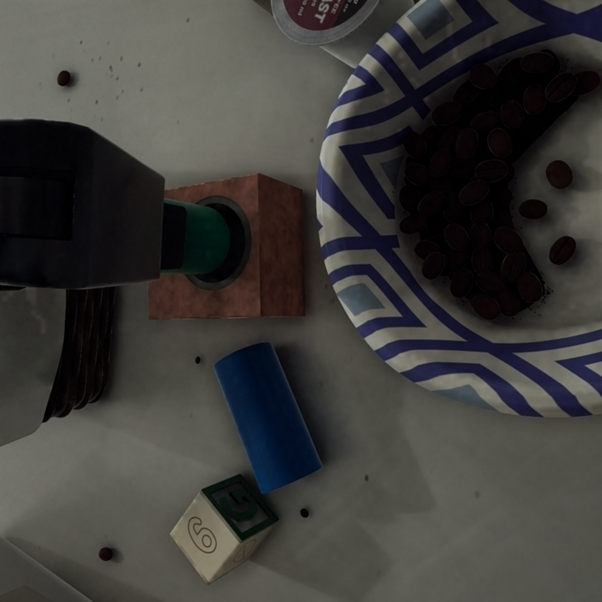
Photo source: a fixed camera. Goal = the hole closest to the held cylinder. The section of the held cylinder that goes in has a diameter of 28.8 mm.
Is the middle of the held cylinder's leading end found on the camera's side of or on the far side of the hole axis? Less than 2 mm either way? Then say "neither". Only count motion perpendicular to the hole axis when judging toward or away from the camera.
far side
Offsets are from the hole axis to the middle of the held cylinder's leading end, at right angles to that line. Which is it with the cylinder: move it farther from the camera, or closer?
Move it closer to the camera, 2.6 mm.
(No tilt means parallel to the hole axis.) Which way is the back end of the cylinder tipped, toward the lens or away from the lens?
Toward the lens
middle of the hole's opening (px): [212, 243]
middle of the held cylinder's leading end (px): [201, 240]
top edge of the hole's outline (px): [218, 203]
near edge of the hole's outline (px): [244, 248]
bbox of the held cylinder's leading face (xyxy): [173, 206, 230, 274]
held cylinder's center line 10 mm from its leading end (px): [187, 238]
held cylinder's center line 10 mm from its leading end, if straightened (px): [185, 237]
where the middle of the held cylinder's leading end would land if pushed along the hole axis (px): [208, 241]
